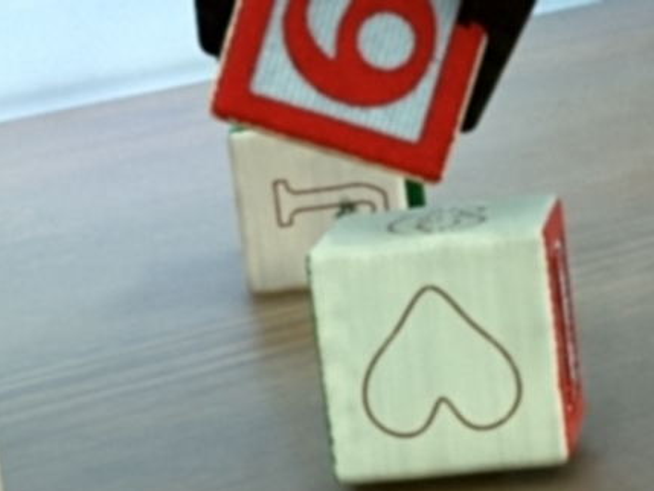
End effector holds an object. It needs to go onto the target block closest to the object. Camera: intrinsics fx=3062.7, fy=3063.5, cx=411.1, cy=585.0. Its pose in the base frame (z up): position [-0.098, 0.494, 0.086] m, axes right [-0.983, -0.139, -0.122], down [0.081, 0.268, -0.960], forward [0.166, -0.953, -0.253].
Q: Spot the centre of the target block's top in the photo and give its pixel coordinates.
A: [435, 220]
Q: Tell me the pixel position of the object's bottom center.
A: [318, 151]
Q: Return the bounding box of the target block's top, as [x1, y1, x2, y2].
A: [302, 190, 560, 251]
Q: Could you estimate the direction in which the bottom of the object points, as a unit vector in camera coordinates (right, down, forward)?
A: [-0.29, 0.95, 0.12]
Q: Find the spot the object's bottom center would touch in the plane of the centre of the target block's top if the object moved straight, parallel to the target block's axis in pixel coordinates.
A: [329, 236]
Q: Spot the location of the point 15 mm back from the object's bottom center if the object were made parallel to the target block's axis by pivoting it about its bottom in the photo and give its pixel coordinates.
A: [303, 31]
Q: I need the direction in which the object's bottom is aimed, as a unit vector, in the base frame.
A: [0.38, 0.18, -0.91]
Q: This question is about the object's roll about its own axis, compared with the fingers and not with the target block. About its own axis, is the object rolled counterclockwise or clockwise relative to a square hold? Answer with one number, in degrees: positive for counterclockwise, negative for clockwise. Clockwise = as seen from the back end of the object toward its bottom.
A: 9
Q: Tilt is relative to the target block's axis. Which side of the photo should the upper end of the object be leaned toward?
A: The left.
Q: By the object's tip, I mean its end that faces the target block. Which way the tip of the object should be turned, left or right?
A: It should be turned to the right.
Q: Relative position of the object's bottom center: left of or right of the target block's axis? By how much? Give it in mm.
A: left, 13.6 mm
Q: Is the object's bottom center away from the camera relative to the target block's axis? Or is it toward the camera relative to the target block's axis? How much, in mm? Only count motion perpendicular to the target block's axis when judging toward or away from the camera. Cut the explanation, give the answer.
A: toward, 2.1 mm
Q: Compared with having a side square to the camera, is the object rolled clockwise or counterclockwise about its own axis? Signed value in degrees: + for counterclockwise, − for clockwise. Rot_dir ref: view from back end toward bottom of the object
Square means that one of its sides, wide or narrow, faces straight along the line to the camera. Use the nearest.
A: 2
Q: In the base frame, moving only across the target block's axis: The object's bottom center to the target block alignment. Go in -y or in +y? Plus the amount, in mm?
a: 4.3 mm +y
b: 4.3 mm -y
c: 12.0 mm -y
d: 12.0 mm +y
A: b
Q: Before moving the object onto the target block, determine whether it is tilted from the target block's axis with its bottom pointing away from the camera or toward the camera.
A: toward
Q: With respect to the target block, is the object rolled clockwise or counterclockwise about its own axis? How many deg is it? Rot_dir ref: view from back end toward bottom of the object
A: counterclockwise, 10 degrees
